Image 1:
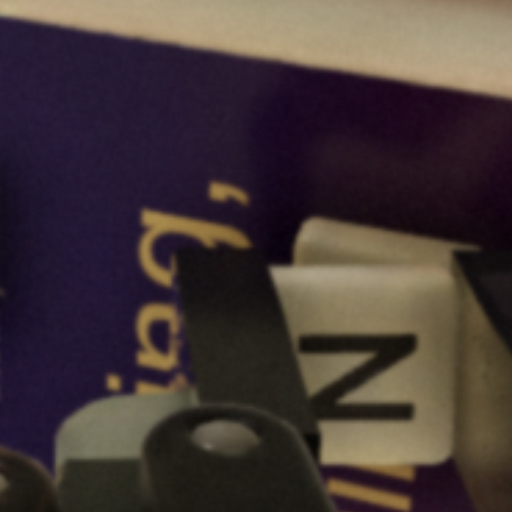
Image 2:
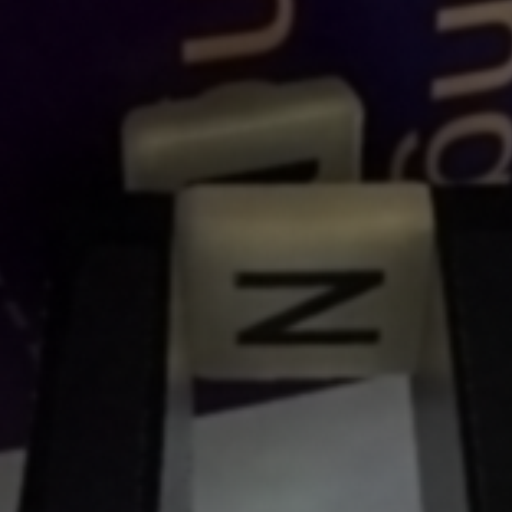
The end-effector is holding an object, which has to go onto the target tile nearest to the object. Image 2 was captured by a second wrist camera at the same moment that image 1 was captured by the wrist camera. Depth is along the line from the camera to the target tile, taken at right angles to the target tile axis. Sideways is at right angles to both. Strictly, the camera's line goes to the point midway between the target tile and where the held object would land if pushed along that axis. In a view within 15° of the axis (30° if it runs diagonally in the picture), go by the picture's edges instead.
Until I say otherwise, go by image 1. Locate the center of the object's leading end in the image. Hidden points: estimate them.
(349, 356)
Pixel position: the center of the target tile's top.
(382, 334)
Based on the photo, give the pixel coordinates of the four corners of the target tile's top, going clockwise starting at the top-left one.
(292, 235), (492, 272), (470, 433), (281, 392)
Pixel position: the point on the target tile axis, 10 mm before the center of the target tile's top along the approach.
(364, 394)
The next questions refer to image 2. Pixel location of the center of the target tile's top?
(253, 216)
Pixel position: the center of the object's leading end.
(306, 267)
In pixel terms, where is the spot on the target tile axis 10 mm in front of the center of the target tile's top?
(296, 289)
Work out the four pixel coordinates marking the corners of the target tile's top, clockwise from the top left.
(132, 135), (369, 95), (359, 285), (142, 329)
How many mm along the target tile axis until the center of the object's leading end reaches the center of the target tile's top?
6 mm
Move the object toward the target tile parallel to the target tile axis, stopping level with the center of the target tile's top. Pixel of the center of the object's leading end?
(279, 224)
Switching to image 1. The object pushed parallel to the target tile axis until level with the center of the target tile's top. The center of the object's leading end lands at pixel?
(360, 320)
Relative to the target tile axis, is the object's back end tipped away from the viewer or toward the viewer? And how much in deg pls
Toward, 14°
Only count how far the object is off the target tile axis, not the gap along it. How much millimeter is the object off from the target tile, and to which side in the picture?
2 mm to the left
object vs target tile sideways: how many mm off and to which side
2 mm, left
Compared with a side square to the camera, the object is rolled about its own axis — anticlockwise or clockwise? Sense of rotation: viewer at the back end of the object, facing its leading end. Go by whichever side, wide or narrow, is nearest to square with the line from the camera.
Clockwise
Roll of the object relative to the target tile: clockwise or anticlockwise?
Anticlockwise
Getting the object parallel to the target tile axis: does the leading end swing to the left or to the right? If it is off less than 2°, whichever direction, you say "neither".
Right
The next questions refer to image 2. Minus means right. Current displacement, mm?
-2 mm
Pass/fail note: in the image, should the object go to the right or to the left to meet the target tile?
To the left
